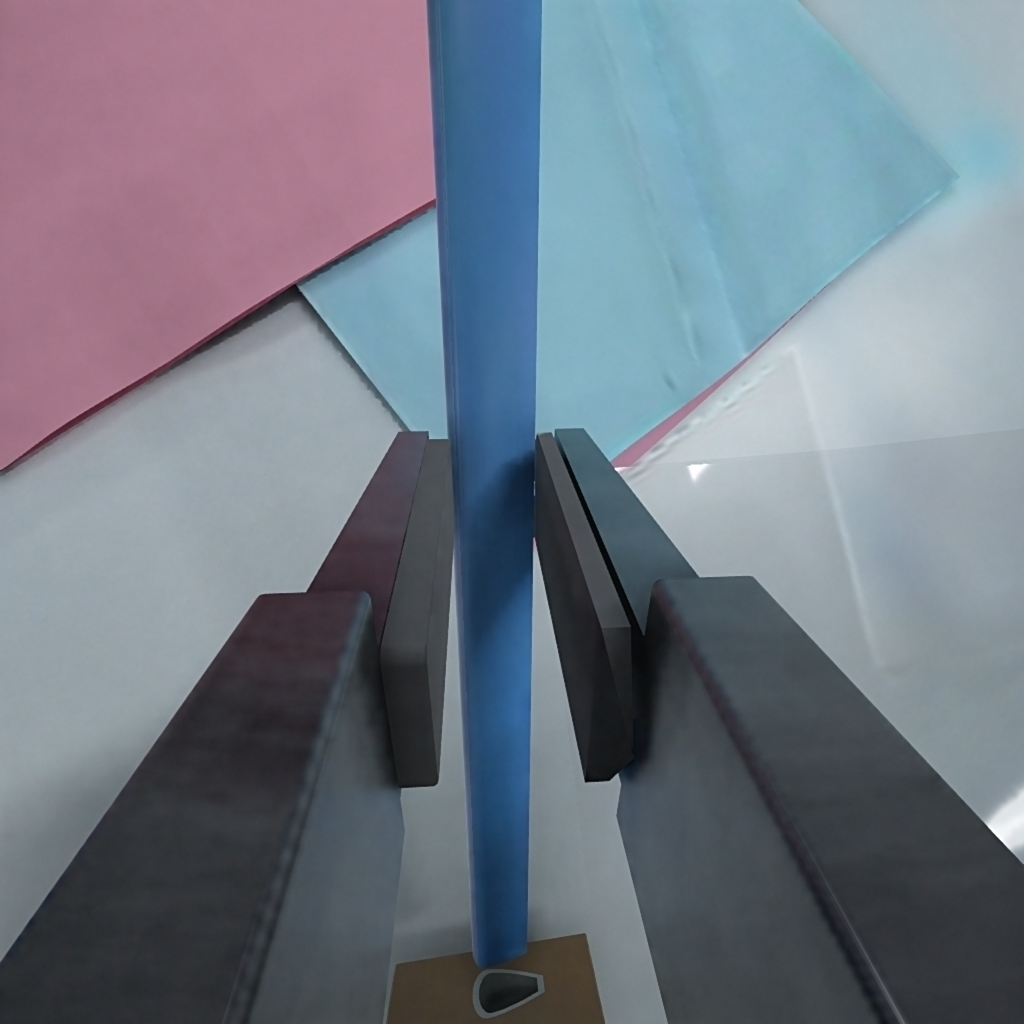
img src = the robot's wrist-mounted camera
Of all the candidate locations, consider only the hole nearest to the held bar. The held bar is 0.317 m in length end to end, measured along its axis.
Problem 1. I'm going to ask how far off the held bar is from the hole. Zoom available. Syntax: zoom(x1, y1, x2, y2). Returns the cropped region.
zoom(340, 744, 620, 1024)
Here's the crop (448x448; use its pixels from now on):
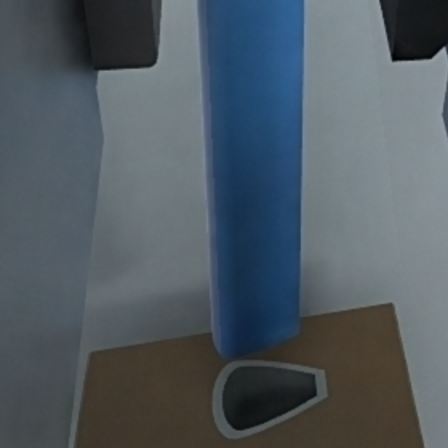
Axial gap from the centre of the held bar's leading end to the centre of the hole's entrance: 17.5 mm
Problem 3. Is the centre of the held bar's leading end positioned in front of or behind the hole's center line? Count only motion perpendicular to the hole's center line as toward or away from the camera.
In front
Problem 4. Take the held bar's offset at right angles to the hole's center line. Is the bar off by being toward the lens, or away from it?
Toward the lens, 4.4 mm.
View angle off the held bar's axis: 28 degrees
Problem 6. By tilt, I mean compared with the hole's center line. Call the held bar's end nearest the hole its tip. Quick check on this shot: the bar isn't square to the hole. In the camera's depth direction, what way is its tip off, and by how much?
Away from the camera, 14°
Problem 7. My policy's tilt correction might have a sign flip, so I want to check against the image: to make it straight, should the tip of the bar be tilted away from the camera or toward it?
The tip should be tilted toward the camera.
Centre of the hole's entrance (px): (269, 392)
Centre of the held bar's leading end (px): (255, 327)
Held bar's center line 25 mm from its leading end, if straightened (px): (234, 181)
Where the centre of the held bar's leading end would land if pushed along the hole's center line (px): (269, 423)
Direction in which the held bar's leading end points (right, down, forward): [0.00, 0.93, 0.38]
